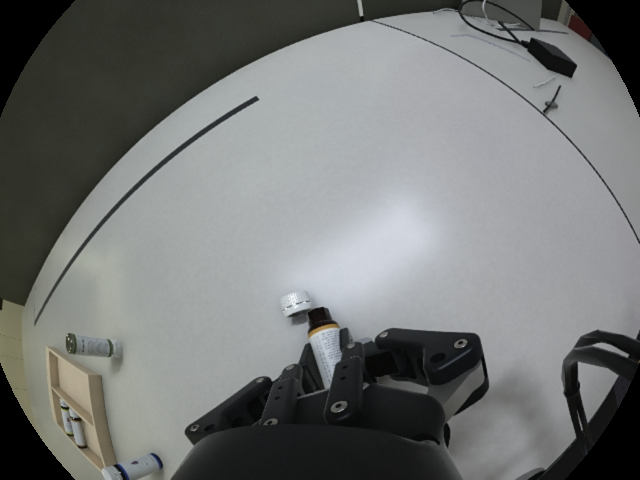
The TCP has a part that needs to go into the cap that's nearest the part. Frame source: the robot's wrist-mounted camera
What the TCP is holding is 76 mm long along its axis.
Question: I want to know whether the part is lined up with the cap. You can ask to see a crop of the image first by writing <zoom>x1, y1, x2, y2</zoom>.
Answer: <zoom>260, 290, 360, 390</zoom>
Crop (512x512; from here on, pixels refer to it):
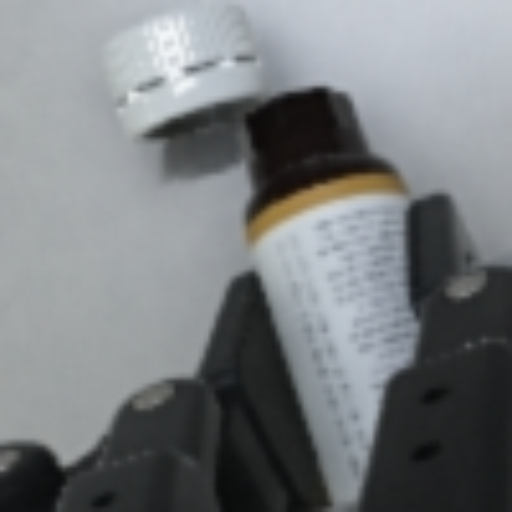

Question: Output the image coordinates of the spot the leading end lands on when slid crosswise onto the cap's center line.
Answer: [210, 142]

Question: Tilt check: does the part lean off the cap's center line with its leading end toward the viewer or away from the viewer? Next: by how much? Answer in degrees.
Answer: 17° away

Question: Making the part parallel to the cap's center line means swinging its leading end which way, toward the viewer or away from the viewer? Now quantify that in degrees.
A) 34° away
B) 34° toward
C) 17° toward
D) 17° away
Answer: C

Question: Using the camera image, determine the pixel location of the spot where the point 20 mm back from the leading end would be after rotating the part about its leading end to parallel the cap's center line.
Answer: [339, 241]

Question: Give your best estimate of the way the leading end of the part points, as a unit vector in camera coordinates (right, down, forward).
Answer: [-0.30, -0.69, 0.66]

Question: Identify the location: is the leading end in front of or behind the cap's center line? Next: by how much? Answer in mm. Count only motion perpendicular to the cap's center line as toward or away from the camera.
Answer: Hard to tell from this view: probably between 12.0 mm in front and 7.0 mm behind. A closer look or another angle would help.

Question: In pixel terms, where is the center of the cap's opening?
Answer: [202, 119]

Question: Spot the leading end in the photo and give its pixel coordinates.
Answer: [293, 116]

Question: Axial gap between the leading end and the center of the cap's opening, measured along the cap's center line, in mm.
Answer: 3.6 mm

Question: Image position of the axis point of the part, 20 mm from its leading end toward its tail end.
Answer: [334, 235]

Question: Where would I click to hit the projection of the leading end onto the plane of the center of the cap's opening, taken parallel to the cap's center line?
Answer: [285, 94]
